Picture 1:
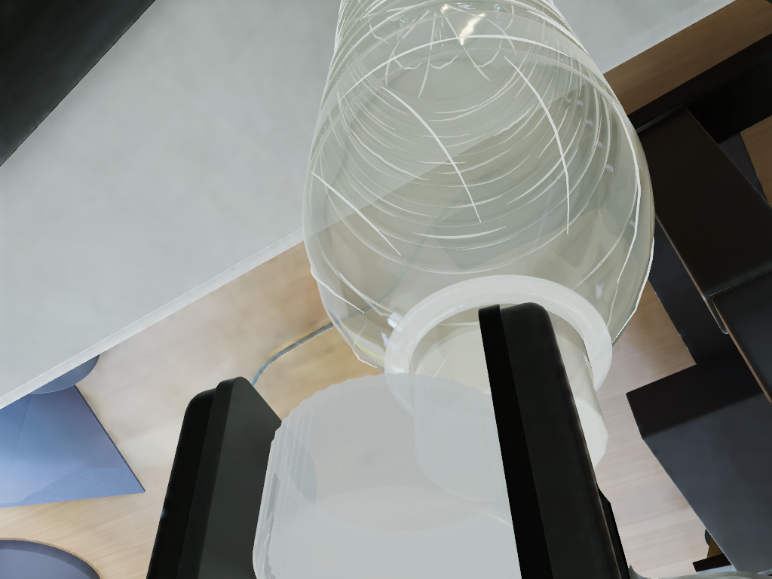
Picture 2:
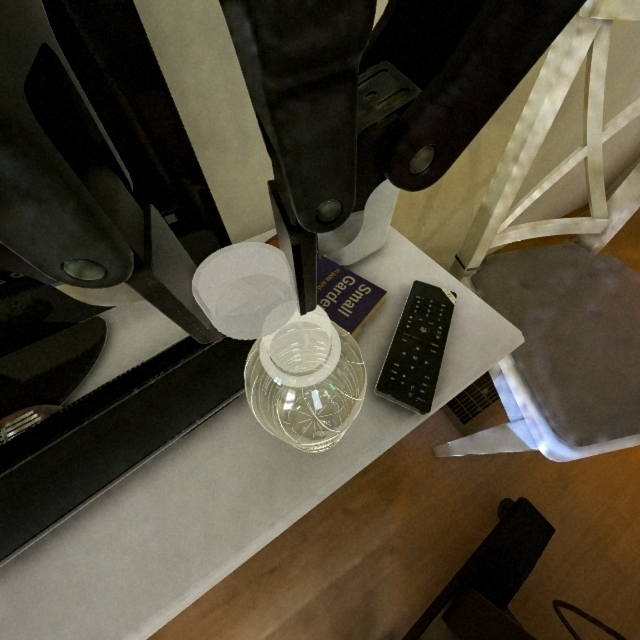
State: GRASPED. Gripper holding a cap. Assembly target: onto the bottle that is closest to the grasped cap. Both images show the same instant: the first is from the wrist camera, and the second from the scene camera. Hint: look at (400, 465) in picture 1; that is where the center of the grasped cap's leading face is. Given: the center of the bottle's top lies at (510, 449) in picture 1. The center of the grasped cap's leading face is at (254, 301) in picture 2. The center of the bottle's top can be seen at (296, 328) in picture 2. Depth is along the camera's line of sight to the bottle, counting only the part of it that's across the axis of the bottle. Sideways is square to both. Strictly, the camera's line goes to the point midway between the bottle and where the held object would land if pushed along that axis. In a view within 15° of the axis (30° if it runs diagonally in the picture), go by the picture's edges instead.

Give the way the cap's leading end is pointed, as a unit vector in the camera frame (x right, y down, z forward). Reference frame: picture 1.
[0.02, -0.61, 0.80]
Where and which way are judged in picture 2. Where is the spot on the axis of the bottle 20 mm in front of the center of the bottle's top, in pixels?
(289, 291)
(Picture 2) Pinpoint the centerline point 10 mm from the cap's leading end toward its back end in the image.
(245, 281)
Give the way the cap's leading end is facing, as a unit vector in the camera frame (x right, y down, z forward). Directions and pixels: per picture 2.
[0.03, 0.55, 0.83]
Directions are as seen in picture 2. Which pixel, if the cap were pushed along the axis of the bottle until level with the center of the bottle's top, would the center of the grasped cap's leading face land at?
(259, 313)
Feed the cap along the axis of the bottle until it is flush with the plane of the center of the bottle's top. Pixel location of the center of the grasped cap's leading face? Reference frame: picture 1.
(400, 417)
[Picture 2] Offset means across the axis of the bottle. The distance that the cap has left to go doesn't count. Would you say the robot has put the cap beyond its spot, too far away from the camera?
Yes
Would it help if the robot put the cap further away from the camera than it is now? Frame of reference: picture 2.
No
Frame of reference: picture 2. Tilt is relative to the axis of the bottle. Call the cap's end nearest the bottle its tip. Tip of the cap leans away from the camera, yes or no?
No
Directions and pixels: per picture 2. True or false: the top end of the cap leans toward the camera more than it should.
False
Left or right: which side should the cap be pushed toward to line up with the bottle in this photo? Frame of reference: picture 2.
right
